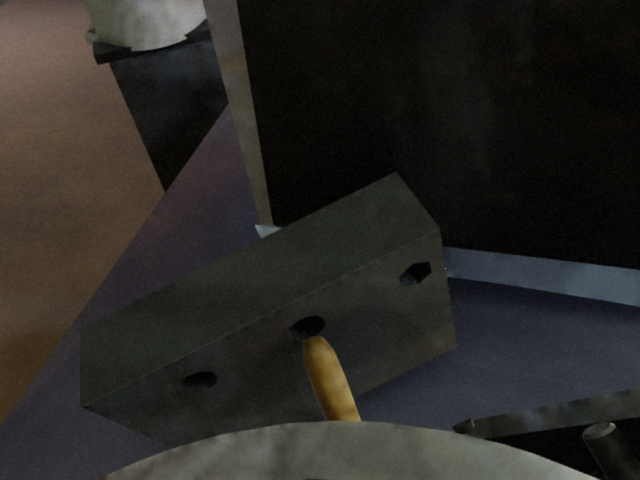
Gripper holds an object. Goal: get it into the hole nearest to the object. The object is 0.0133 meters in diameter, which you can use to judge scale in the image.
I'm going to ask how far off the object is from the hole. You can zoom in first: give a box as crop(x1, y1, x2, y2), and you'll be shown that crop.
crop(230, 260, 390, 420)
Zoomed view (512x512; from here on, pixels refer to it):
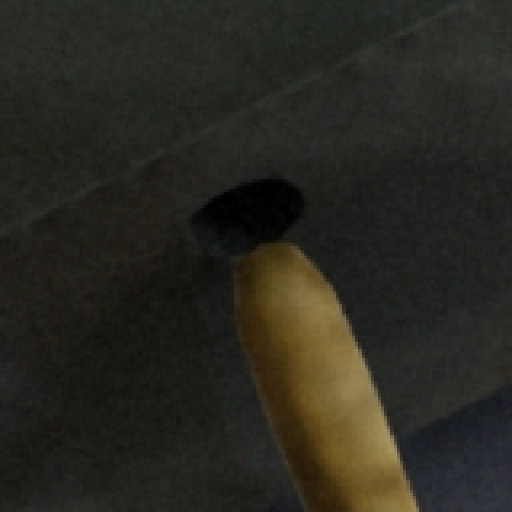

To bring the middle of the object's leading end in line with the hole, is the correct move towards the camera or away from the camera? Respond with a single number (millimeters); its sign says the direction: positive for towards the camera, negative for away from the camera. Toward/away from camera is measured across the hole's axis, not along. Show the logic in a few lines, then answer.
Leading end at (262,251), hole at (245,219)
Gap along the axis ≈ 3.7 mm
Pushed straight in, it lands at (252,228)
Its miss has a component of 10.9 px away from the camera
Scale that way ≈ 4.03 px/mm
Offset = 10.9 / 4.03 = 2.7 mm
Final answer: 2.7

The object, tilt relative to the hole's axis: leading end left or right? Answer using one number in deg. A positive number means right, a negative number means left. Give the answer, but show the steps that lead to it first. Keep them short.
Leading end at (262,251)
30 mm back along its center line: (344,464)
If it were straight, that would be at (347,464)
The difference has a component of 2.9 px left
At about 8.7 px/mm, that's 2.9 / 8.7 = 0.3 mm
Its rear end leans asin(0.3 / 30) = 1° that way, so its leading end points right
Final answer: 1
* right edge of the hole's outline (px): (304,194)
